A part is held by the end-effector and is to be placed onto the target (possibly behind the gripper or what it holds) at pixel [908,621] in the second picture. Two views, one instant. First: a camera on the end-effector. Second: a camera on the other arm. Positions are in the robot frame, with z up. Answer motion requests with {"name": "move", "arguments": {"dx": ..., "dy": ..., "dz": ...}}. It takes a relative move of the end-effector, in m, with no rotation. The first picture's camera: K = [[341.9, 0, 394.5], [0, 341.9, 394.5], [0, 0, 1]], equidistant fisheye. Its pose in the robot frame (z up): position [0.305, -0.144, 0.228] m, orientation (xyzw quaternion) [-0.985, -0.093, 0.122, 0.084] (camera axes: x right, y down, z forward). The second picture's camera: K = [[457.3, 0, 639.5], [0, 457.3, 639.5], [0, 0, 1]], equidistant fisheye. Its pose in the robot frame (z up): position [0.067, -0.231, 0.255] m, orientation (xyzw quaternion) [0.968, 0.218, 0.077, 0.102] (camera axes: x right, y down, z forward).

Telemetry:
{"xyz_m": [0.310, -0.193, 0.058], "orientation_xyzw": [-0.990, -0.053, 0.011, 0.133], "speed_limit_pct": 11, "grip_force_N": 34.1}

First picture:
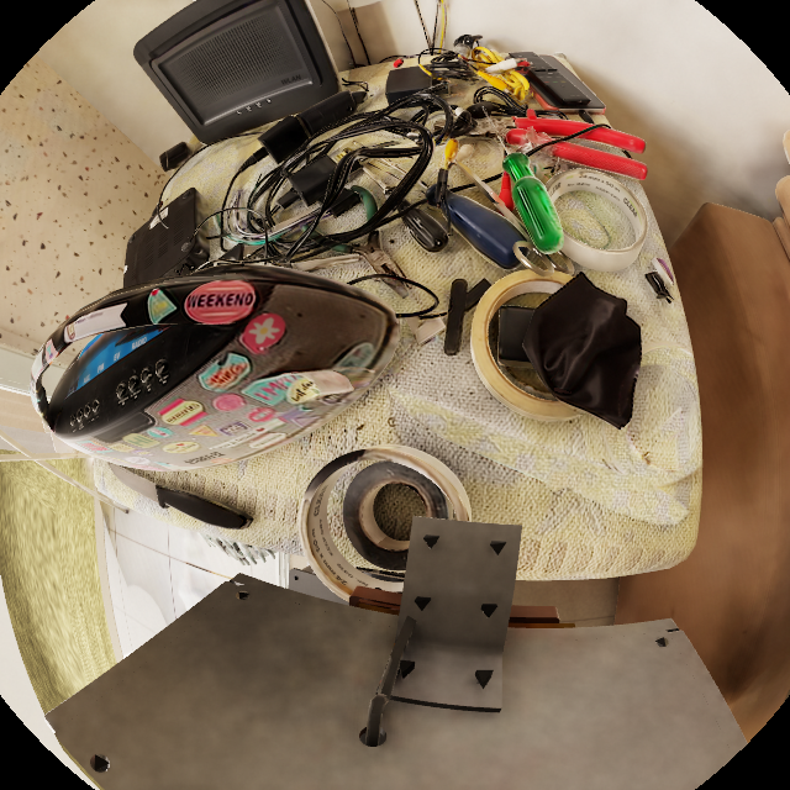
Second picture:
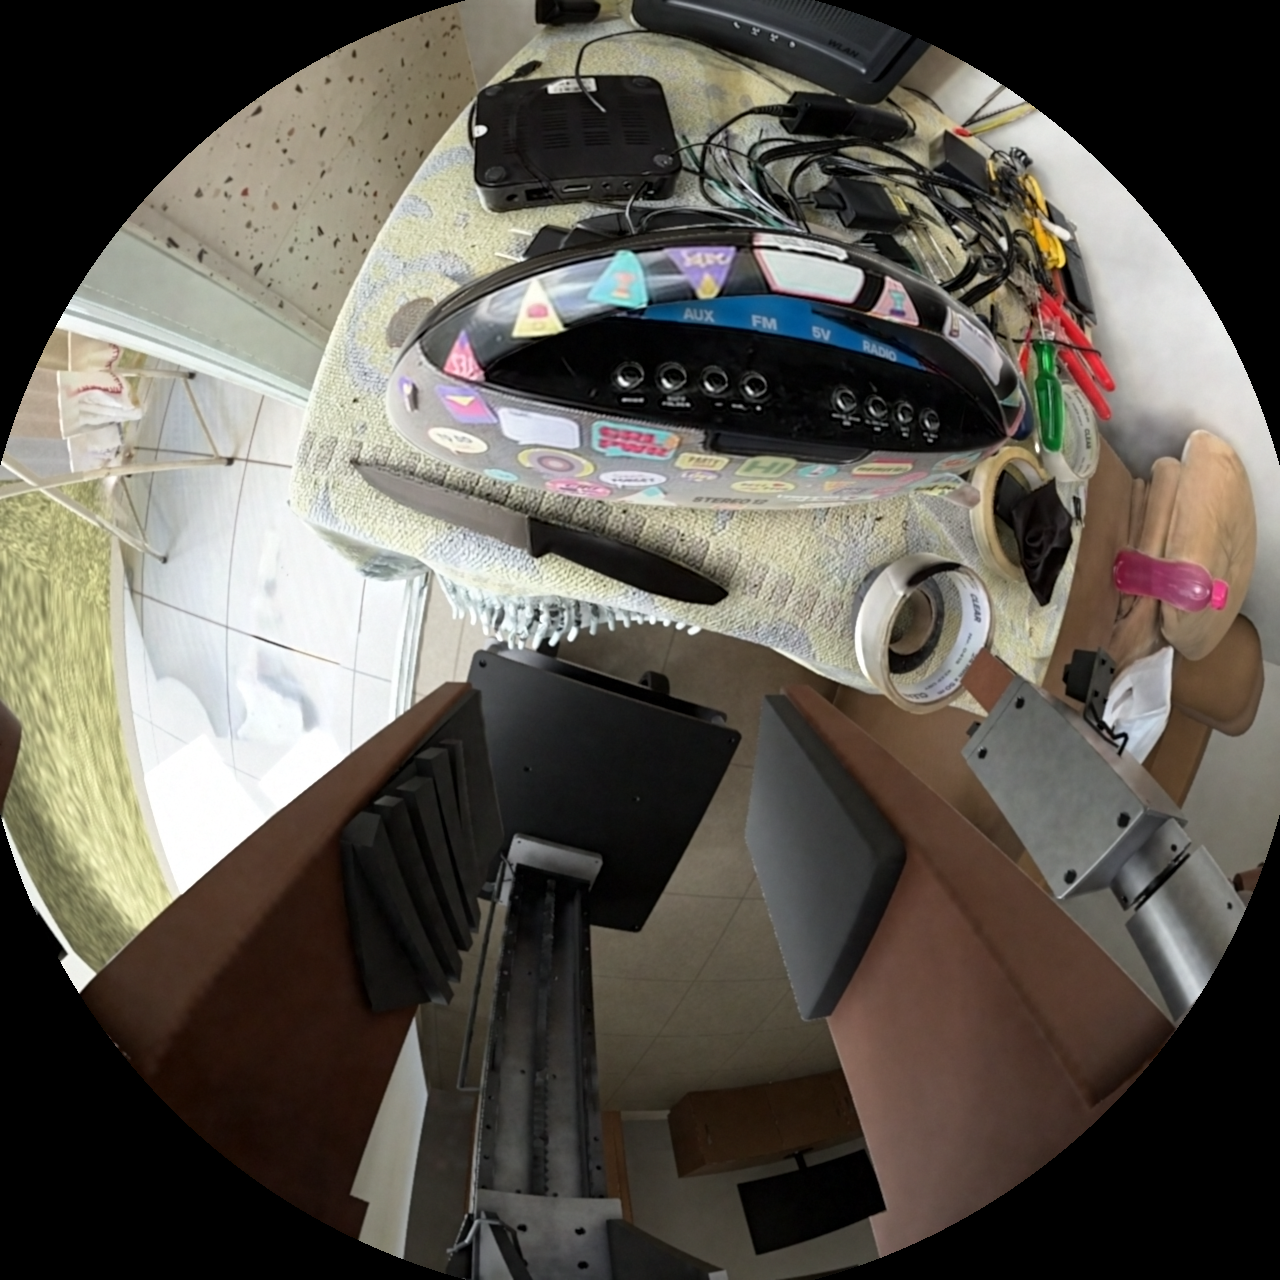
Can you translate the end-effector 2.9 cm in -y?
{"name": "move", "arguments": {"dx": 0.000, "dy": -0.029, "dz": 0.000}}
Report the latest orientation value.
[-0.990, -0.053, 0.011, 0.133]
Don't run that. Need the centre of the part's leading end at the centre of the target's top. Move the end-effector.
{"name": "move", "arguments": {"dx": -0.001, "dy": 0.001, "dz": -0.008}}
